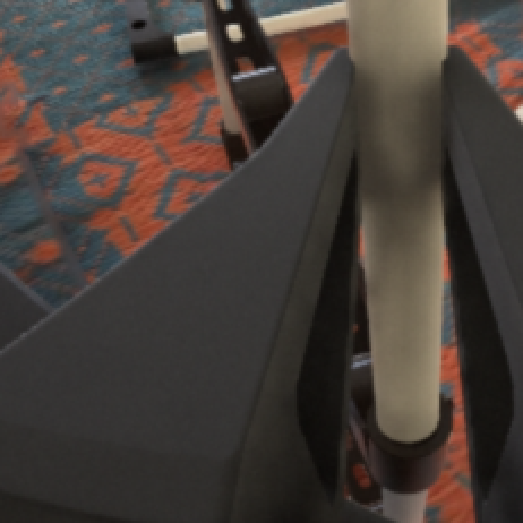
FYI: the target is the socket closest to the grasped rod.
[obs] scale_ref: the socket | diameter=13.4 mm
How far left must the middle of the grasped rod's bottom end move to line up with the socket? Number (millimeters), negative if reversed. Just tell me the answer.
-0.4
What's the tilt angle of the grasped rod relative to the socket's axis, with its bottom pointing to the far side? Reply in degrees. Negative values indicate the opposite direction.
-9
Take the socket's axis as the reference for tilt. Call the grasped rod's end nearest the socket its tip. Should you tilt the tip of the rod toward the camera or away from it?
away
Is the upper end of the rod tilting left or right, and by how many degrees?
Left, 2 degrees
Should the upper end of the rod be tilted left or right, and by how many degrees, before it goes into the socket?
Right, 2 degrees
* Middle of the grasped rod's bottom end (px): (407, 417)
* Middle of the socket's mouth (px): (409, 420)
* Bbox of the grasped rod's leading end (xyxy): [377, 394, 438, 442]
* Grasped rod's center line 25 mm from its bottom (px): (406, 360)
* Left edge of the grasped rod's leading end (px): (377, 417)
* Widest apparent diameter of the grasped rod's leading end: 61 px
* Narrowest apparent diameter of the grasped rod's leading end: 48 px
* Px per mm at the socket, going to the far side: 3.9
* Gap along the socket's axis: 1.7 mm
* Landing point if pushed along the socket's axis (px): (407, 420)
